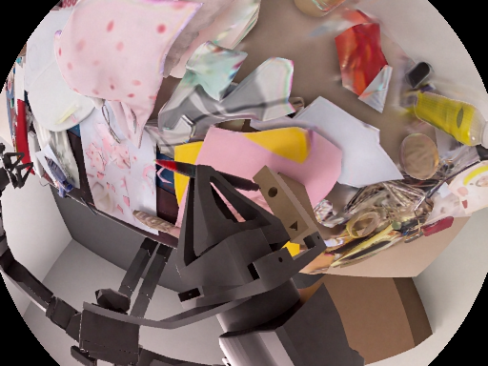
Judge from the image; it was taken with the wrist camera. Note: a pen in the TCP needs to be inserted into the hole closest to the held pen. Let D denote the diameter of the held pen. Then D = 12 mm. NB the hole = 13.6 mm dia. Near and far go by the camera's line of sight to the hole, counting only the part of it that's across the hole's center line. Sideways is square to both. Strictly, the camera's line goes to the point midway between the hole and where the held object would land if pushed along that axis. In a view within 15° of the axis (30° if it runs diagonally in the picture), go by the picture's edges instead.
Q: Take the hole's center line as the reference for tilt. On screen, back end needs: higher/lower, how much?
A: Higher, 10°

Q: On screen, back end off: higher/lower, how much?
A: Lower, 10°

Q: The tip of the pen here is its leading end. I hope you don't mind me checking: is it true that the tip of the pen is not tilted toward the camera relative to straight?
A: No

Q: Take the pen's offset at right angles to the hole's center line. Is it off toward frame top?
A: No

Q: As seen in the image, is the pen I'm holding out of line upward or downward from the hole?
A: downward

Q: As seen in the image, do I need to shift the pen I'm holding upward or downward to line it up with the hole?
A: upward
